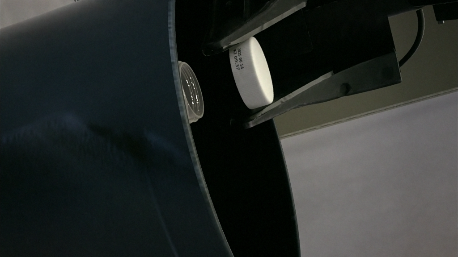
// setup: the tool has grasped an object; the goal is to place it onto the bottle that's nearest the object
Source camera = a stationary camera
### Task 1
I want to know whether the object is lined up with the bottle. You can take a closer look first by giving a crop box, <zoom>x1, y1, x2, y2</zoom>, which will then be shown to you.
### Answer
<zoom>140, 10, 270, 140</zoom>
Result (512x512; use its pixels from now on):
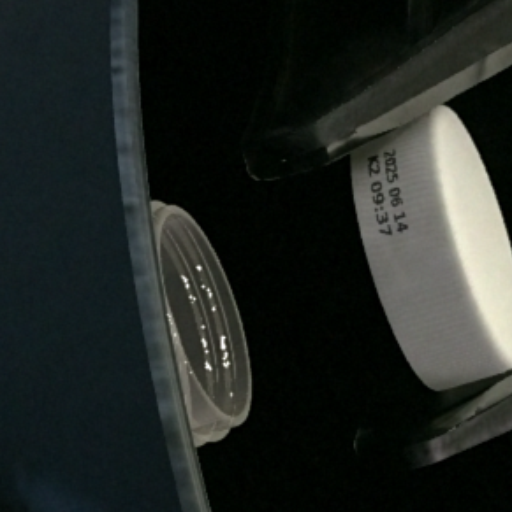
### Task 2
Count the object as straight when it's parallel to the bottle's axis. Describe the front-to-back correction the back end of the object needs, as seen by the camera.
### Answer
Leaning away from the camera
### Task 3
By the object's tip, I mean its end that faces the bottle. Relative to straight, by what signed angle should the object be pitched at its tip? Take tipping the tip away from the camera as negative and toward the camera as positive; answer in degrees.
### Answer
+2°
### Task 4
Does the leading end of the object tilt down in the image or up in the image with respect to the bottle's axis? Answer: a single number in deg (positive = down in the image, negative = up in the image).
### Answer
-1
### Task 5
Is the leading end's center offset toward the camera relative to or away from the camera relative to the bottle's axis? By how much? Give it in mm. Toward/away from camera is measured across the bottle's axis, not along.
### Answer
toward, 5 mm
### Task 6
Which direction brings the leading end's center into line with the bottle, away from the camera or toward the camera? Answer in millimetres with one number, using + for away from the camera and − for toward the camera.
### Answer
+5
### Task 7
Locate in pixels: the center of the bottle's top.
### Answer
(206, 314)
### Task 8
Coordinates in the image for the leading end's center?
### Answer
(401, 259)
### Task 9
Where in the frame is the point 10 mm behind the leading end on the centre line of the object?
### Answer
(466, 239)
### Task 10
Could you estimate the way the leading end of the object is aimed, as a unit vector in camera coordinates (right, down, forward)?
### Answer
[-0.93, 0.25, 0.28]
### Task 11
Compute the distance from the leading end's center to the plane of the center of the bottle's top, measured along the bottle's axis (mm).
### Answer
32 mm
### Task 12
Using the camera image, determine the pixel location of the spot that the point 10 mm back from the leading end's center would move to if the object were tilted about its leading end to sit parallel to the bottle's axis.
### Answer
(466, 238)
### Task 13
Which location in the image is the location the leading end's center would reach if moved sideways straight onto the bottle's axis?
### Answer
(406, 252)
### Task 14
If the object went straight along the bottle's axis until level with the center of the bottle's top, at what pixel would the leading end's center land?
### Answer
(198, 322)
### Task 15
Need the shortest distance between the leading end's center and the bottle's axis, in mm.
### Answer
5 mm
